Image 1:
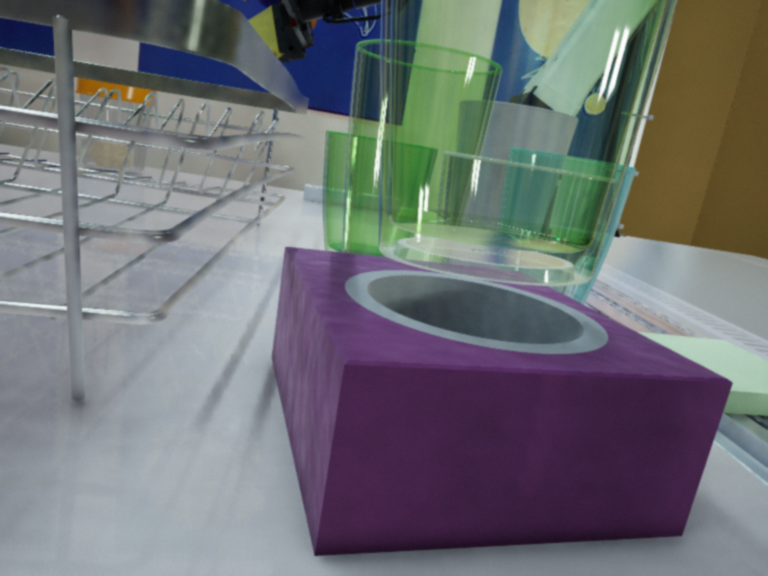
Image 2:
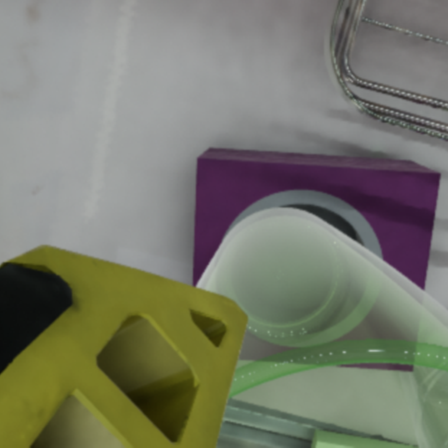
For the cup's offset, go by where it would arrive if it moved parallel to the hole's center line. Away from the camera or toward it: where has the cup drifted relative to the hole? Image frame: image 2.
Toward it

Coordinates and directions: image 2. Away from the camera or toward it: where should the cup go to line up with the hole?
Away from it

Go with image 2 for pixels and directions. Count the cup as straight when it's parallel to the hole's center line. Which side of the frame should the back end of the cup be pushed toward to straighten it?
Left

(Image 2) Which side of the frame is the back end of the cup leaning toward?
Right

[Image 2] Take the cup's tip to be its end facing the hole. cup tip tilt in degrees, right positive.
-3

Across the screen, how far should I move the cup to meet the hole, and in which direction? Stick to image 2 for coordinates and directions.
8.4 mm to the right

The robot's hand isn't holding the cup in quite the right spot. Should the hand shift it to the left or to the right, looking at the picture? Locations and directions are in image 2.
It should shift it to the right.

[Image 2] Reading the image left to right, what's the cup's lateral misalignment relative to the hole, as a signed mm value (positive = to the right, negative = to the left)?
-8.4 mm
